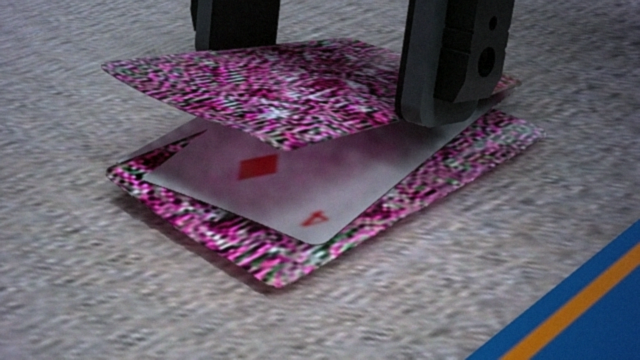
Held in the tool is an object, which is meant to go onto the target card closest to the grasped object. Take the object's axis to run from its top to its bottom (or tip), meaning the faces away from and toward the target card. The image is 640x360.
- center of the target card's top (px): [327, 121]
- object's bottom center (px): [324, 86]
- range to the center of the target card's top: 24.2 cm
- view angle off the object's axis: 74°
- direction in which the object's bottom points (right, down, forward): [-0.11, 0.93, 0.35]
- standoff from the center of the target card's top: 8.8 mm
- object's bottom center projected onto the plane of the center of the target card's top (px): [325, 120]

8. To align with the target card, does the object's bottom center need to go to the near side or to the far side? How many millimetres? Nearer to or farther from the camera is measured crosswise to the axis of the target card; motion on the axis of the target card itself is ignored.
near side, 0.6 mm

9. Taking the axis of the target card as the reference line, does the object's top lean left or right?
right

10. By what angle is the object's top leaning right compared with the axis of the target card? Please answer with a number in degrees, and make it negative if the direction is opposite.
8

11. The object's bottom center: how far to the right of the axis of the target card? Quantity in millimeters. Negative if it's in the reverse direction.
-0.5

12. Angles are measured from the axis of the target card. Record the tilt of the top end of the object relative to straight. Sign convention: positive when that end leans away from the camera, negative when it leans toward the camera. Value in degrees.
8°

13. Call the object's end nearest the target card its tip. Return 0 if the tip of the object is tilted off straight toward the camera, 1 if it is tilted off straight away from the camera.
0
